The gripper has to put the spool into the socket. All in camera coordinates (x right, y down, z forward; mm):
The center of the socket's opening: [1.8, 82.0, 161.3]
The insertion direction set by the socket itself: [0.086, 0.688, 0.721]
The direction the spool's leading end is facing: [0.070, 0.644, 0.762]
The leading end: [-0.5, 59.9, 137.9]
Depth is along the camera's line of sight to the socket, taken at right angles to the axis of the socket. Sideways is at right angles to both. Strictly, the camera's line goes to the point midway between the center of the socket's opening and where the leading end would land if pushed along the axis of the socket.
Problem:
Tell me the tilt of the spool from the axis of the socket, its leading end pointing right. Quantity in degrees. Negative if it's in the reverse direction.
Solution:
0
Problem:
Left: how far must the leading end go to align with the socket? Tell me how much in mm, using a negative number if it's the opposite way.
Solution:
0.4
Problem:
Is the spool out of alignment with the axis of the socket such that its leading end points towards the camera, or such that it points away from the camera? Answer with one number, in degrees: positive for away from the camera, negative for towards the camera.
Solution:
4
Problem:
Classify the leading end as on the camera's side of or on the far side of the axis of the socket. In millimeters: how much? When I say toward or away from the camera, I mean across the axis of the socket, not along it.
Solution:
0.3 mm to the camera's side
